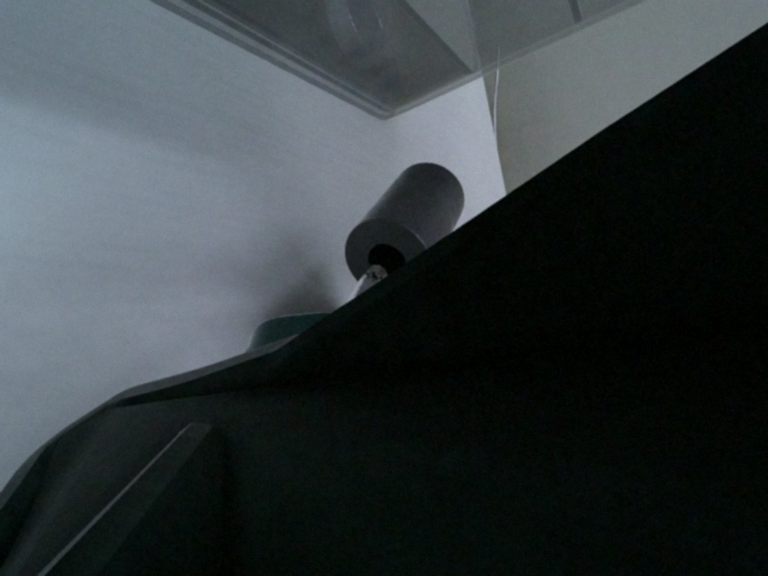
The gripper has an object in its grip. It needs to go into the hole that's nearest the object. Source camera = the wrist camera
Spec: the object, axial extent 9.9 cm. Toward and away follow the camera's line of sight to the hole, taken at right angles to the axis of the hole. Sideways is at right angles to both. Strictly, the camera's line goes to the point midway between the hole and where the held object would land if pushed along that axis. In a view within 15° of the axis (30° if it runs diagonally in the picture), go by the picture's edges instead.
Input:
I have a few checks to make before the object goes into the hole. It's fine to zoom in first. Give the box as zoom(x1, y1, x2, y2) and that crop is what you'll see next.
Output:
zoom(350, 220, 450, 320)
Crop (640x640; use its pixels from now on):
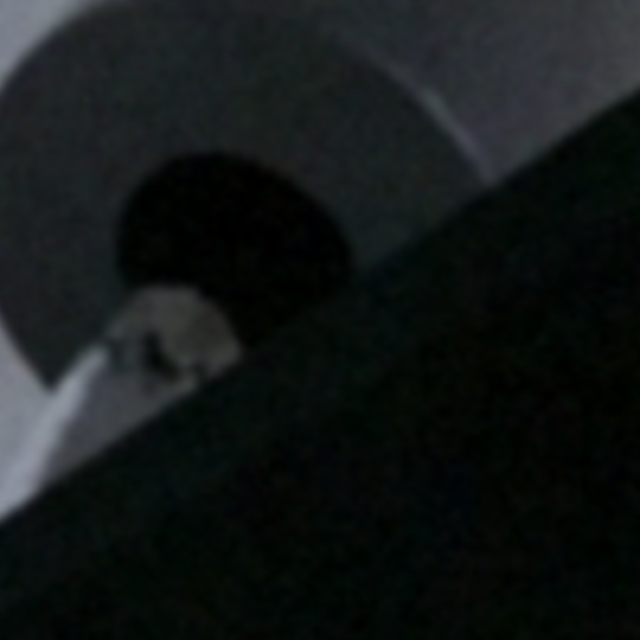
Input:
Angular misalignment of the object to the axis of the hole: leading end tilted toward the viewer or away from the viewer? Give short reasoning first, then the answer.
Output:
If it were straight, the object would be seen about 39° from end-on
It's seen about 32° from end-on
Its tail end leans 39 - 32 = 7° toward the viewer, so its leading end points away from the viewer
Answer: Away
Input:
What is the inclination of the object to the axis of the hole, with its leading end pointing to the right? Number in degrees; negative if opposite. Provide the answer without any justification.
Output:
-3
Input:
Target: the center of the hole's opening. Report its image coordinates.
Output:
(234, 267)
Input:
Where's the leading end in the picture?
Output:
(191, 312)
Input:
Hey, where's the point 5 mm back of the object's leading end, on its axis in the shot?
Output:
(159, 371)
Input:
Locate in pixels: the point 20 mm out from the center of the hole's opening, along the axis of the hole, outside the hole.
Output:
(51, 546)
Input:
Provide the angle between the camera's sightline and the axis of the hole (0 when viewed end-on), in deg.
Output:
37
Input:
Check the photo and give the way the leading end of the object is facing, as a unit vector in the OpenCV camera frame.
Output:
[0.24, -0.50, 0.83]
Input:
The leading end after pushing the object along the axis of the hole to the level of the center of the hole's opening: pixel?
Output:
(226, 259)
